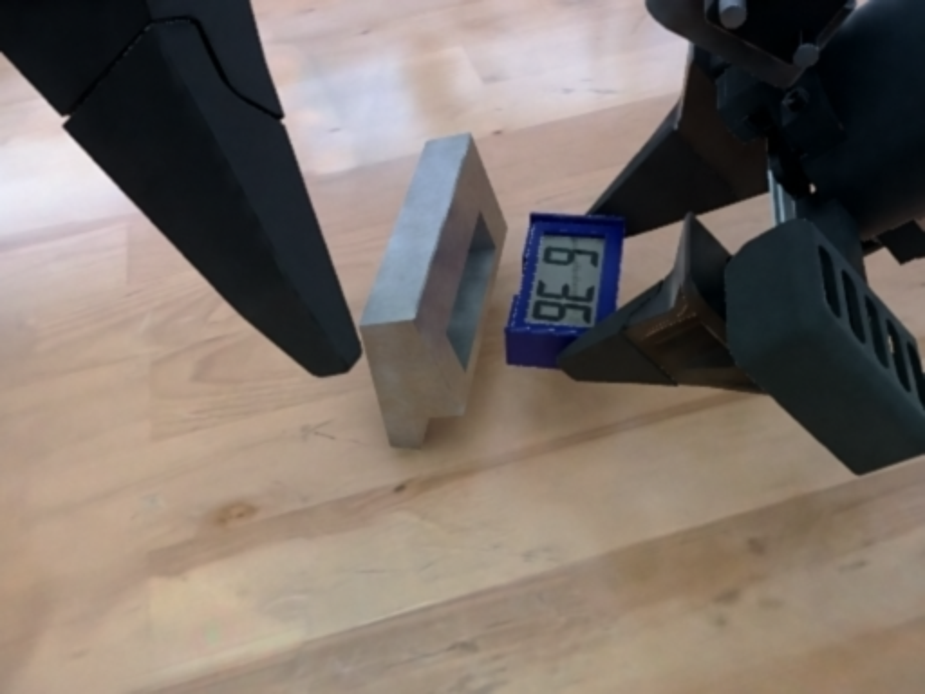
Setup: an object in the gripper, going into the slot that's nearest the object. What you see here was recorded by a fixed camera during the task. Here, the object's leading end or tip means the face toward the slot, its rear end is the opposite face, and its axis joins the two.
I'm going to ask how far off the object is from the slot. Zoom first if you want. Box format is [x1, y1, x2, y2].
[340, 160, 660, 480]
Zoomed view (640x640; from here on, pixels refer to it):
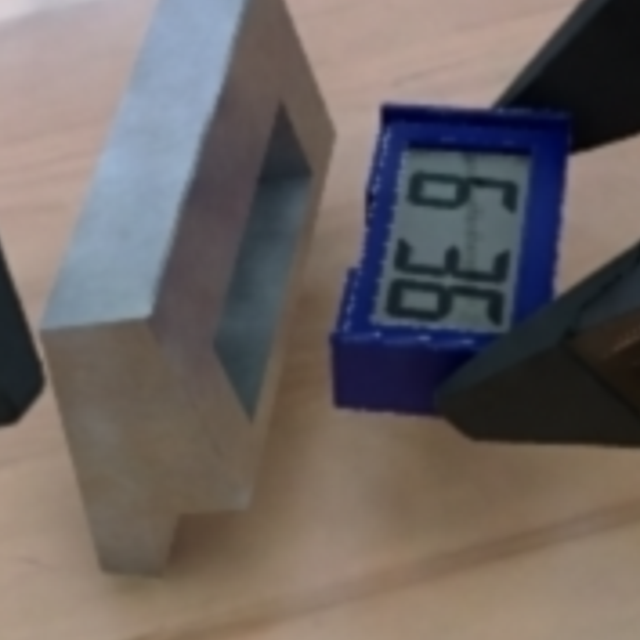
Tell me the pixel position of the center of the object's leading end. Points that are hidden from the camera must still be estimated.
(357, 248)
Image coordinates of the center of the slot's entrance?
(267, 253)
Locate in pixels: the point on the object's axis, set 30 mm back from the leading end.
(532, 260)
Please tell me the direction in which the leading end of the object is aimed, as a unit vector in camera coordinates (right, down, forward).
[-0.98, -0.08, 0.18]
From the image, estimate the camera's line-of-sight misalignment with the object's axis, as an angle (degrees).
83°
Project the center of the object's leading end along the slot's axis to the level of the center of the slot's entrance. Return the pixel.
(271, 259)
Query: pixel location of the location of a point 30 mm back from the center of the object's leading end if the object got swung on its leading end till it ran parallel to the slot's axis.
(528, 226)
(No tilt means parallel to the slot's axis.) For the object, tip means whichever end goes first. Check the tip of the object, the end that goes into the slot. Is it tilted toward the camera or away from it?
Toward the camera
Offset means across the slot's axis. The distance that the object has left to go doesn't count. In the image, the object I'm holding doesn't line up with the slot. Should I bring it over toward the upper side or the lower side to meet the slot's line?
upper
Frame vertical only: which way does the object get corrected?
Toward the top
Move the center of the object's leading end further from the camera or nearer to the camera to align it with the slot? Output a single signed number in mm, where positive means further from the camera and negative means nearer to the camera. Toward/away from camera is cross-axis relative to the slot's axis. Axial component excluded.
-2
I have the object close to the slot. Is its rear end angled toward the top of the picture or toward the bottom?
Bottom
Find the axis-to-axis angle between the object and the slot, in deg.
15°
